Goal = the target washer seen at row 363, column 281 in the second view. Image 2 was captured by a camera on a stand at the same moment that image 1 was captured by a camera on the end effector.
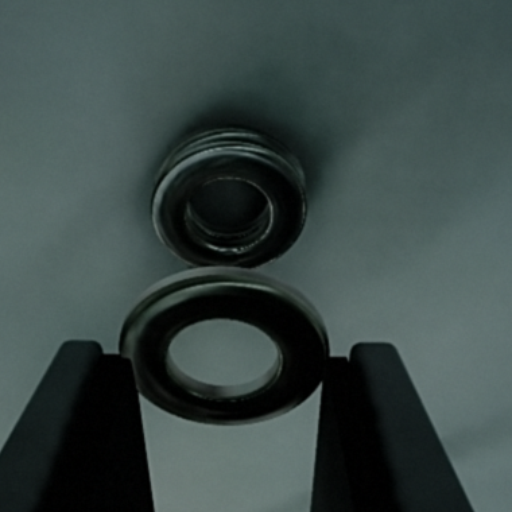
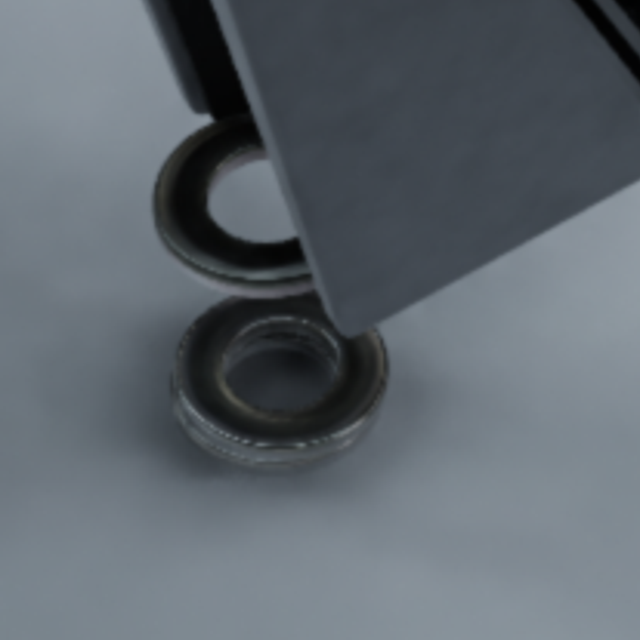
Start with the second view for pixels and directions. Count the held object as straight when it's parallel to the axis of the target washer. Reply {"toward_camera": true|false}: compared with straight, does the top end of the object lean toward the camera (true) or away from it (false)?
{"toward_camera": true}

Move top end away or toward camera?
away

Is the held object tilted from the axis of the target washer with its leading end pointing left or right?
right

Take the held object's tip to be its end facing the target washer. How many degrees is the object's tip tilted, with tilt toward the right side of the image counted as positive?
3°

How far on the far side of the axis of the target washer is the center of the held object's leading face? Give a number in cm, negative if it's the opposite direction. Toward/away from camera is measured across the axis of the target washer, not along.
-0.08

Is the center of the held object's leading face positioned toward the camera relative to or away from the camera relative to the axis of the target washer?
toward
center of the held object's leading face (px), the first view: (223, 347)
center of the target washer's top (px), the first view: (228, 216)
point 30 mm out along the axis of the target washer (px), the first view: (229, 419)
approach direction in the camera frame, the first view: [0.05, -0.71, 0.71]
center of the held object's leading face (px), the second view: (271, 207)
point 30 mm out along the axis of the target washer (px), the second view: (273, 138)
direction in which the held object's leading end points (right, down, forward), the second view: [-0.05, 0.58, 0.81]
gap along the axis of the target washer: 2.23 cm
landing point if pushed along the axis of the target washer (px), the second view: (277, 370)
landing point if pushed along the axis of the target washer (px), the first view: (223, 212)

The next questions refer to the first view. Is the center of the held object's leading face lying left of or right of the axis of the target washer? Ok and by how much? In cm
left, 0.05 cm

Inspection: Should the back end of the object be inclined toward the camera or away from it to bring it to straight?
The back end should be inclined 4° away from the camera.

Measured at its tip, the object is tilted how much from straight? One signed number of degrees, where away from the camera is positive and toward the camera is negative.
+4°
